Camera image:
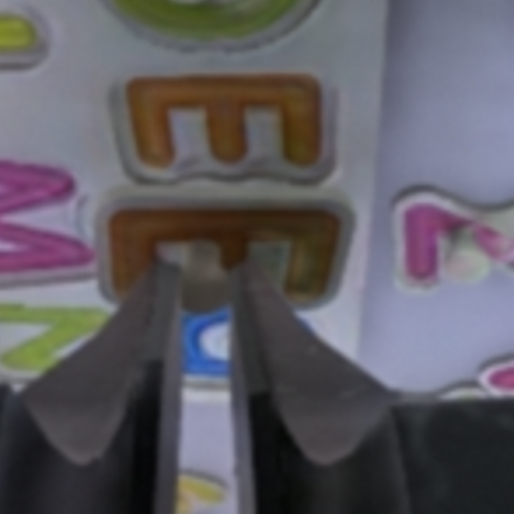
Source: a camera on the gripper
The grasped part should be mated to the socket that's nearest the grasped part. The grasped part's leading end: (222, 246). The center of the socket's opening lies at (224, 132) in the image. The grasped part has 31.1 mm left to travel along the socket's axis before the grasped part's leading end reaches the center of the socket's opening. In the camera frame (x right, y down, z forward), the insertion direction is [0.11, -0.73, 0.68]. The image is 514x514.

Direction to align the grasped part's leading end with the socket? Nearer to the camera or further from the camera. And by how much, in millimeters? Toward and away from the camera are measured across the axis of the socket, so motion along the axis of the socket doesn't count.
1 mm further
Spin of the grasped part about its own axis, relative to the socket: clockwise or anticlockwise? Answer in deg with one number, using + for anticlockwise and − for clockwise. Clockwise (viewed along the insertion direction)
-8
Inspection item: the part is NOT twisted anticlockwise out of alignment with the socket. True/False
True
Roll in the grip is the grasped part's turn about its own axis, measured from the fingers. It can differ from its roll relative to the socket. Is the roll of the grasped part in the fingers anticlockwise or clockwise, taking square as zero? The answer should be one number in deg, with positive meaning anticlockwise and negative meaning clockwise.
-2
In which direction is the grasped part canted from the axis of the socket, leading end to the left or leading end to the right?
left
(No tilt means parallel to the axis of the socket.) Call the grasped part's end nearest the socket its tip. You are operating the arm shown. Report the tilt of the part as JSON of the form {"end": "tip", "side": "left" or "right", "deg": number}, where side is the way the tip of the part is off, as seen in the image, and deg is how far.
{"end": "tip", "side": "left", "deg": 6}
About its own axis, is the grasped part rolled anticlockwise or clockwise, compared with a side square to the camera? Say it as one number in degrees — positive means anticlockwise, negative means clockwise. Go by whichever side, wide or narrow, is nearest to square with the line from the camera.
-4
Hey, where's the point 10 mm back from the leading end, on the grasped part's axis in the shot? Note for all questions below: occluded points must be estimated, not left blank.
(223, 290)
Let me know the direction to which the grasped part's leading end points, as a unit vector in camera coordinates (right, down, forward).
[0.01, -0.73, 0.69]
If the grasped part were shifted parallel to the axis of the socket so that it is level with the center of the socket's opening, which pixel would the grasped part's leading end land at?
(233, 131)
